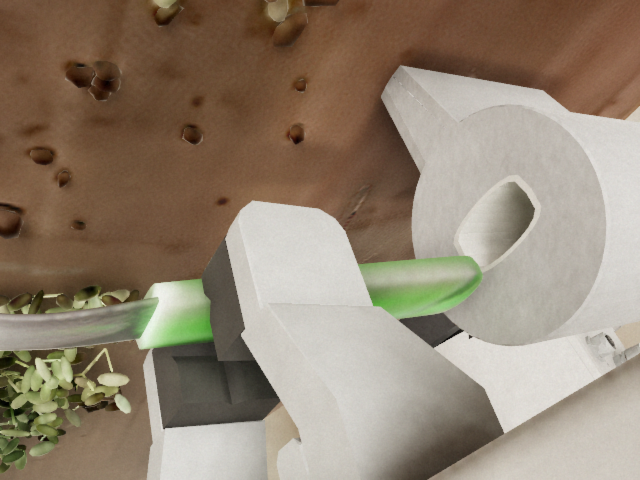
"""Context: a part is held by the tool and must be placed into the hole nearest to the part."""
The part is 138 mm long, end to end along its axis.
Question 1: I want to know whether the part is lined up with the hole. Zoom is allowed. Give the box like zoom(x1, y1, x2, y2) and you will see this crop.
zoom(300, 90, 620, 410)
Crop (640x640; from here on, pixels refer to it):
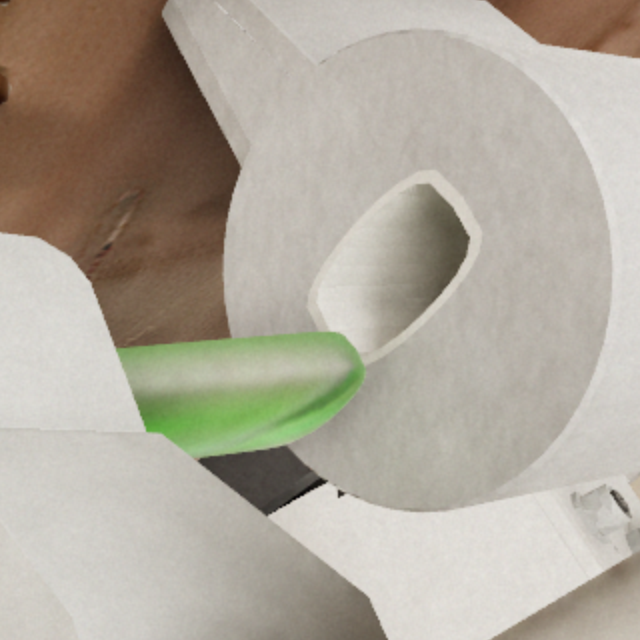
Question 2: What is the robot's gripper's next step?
Shift the part 12 mm up in the image and 6 mm toward the camera. Then slide it straight in.
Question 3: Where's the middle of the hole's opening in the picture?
(388, 272)
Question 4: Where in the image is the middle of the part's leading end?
(339, 385)
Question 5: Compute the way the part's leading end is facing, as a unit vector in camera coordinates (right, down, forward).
[0.81, -0.02, 0.59]
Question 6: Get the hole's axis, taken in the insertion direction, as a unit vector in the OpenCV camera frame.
[0.81, -0.03, 0.59]
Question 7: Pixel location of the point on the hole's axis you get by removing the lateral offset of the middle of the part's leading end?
(372, 272)
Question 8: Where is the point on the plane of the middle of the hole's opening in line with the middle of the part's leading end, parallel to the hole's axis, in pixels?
(355, 384)
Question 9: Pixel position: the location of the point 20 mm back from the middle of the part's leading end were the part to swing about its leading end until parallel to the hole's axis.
(202, 400)
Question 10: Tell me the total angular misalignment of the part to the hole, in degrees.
1°
